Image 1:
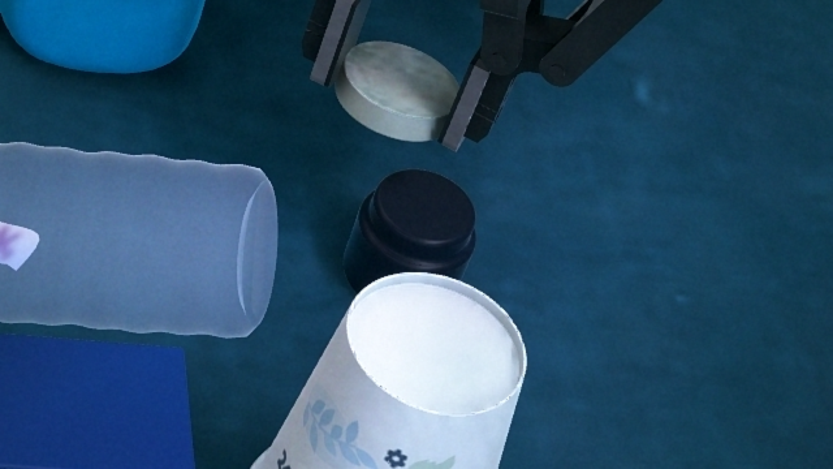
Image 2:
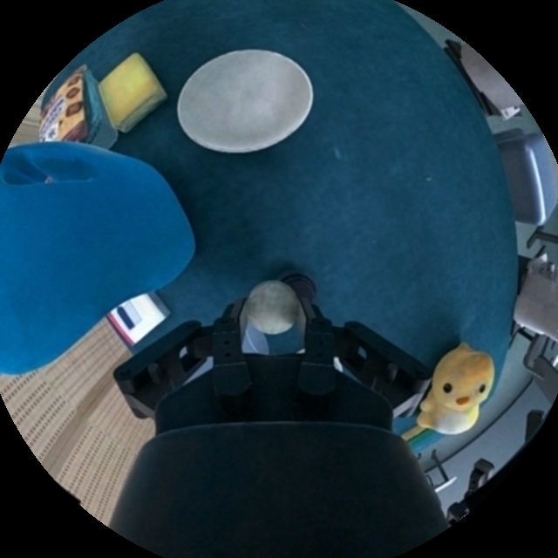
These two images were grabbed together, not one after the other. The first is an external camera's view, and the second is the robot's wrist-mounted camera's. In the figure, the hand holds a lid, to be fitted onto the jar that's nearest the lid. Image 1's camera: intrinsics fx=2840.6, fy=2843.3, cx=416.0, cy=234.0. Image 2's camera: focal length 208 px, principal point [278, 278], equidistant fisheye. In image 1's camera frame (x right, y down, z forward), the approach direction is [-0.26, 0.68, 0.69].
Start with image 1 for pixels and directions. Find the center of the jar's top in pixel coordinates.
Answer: [426, 204]

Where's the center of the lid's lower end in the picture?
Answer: [393, 103]

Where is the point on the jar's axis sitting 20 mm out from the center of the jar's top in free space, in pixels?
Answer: [442, 162]

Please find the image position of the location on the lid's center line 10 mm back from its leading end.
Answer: [403, 79]

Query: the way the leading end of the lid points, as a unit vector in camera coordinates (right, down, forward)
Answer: [-0.32, 0.75, 0.58]

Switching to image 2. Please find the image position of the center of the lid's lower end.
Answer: [272, 305]

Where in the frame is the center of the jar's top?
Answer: [297, 297]

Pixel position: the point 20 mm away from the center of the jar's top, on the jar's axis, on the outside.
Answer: [299, 306]

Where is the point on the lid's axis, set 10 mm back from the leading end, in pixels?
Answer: [272, 309]

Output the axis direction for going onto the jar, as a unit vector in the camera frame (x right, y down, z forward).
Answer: [-0.02, -0.29, 0.96]

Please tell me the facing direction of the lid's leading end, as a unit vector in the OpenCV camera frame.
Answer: [-0.03, -0.15, 0.99]

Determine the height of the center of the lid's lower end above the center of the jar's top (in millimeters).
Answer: 29

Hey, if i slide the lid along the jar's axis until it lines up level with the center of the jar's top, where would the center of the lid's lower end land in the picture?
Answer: [273, 292]

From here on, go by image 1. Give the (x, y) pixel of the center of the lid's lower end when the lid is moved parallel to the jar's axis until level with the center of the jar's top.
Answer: [370, 166]

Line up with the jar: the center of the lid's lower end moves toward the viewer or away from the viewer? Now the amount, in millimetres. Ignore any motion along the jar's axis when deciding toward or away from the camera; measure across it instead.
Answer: 8 mm toward

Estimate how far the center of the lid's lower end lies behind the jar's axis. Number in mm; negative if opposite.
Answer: 8

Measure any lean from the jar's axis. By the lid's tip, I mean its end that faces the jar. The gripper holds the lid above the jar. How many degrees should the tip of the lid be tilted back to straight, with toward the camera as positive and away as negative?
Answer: -8.3°

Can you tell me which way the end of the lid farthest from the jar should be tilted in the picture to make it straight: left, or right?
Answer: Left
